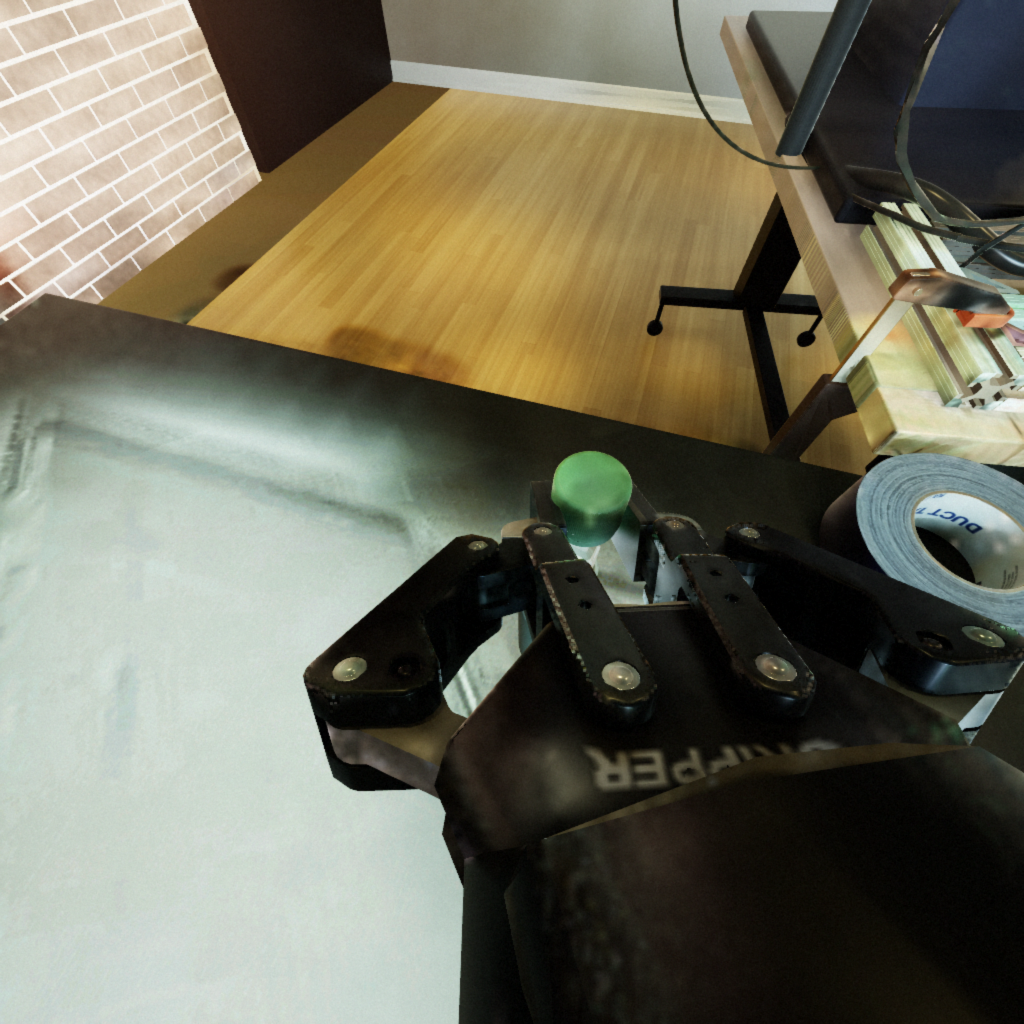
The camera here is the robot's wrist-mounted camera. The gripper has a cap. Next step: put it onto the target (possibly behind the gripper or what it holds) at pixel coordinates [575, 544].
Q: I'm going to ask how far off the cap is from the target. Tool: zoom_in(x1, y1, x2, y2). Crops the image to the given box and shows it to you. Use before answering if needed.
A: zoom_in(480, 460, 650, 630)
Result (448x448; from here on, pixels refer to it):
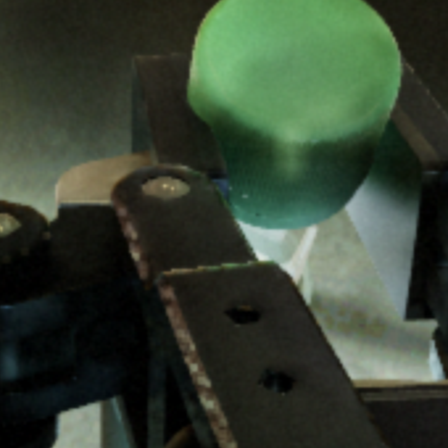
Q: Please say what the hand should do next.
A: Move the cap 4.4 mm to the far side. Then slide it straight on.
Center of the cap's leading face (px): (273, 150)
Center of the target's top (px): (252, 221)
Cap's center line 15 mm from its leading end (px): (289, 88)
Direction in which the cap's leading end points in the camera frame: [0.00, 0.52, 0.85]
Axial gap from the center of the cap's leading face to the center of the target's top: 30.1 mm
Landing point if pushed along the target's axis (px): (248, 246)
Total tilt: 1°
